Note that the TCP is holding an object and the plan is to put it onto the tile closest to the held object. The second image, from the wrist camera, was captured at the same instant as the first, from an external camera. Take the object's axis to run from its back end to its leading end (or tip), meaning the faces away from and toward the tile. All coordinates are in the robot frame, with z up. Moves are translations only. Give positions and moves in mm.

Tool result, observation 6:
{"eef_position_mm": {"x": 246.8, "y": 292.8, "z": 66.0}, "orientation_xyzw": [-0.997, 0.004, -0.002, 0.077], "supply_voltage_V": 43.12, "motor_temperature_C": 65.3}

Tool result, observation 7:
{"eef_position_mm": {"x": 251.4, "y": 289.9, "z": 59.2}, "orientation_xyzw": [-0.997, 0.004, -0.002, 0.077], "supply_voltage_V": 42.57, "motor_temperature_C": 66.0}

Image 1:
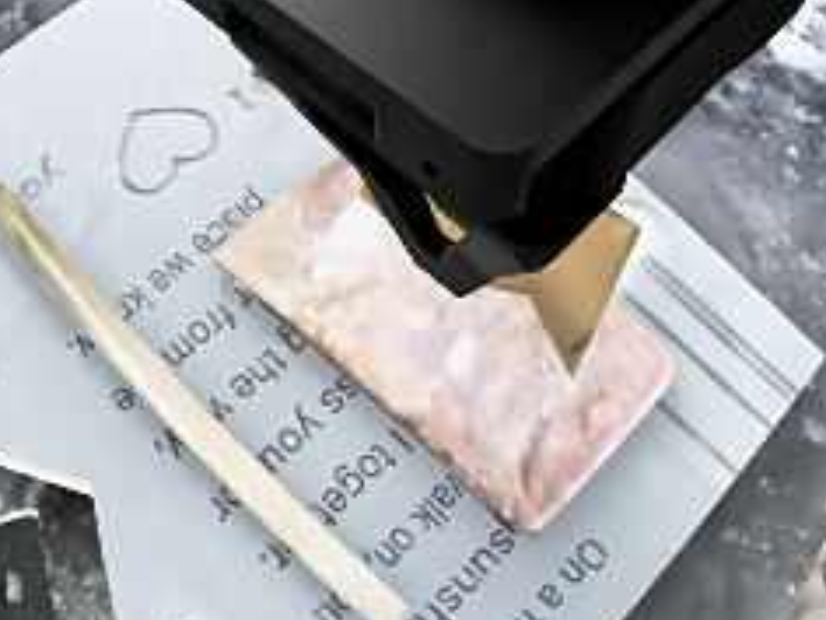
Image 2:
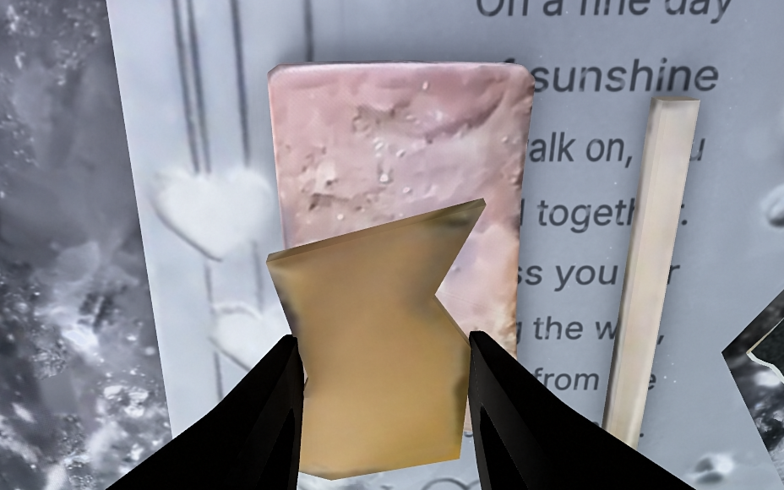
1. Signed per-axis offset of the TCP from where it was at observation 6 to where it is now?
{"x": 4.6, "y": -2.9, "z": -6.8}
